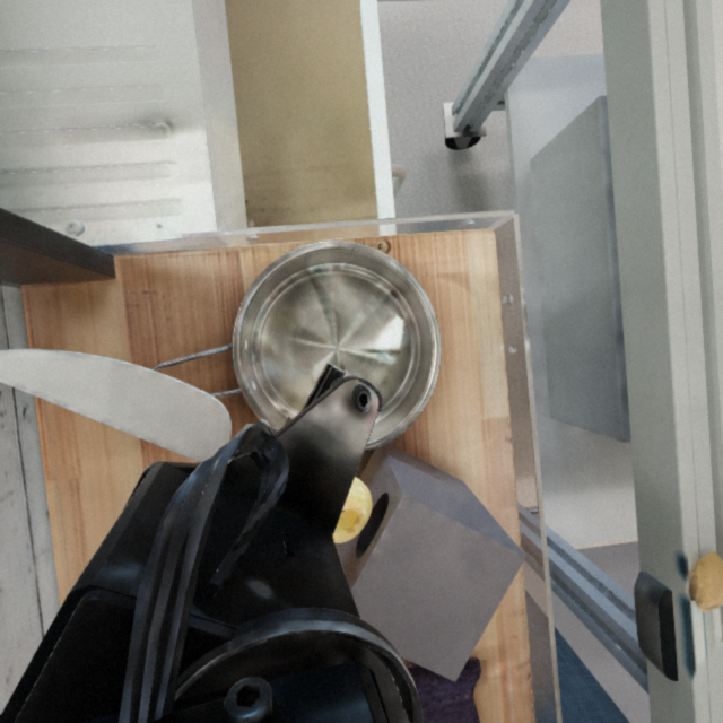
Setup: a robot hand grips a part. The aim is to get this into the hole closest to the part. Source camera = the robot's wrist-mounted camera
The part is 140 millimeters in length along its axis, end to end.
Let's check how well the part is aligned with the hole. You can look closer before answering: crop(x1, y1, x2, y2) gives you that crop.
crop(150, 290, 510, 650)
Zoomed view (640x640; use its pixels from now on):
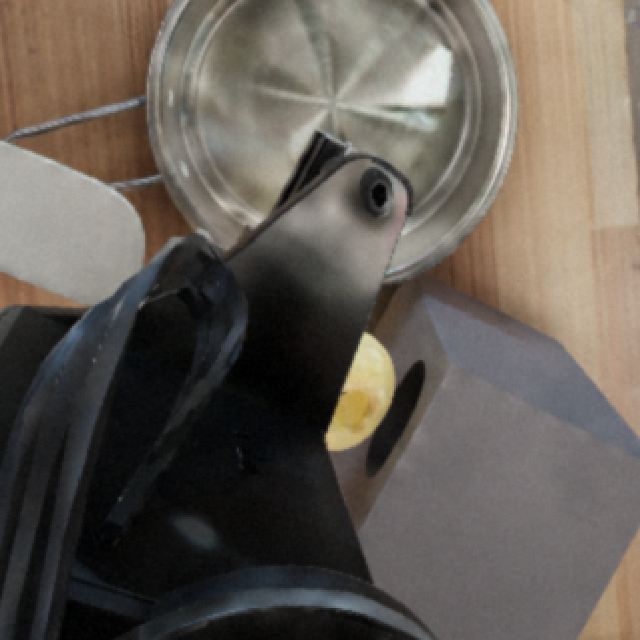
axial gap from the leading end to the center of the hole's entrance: 3.0 mm
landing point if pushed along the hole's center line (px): [396, 415]

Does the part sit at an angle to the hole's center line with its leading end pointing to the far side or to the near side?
far side

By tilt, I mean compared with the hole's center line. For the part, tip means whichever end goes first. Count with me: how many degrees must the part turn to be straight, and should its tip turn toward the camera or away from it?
7 degrees, toward the camera.
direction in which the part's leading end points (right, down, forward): [0.85, 0.49, 0.21]
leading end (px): [384, 409]

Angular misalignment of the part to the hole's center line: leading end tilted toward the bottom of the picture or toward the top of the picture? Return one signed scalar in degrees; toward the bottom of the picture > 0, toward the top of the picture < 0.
-1
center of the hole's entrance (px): [394, 417]
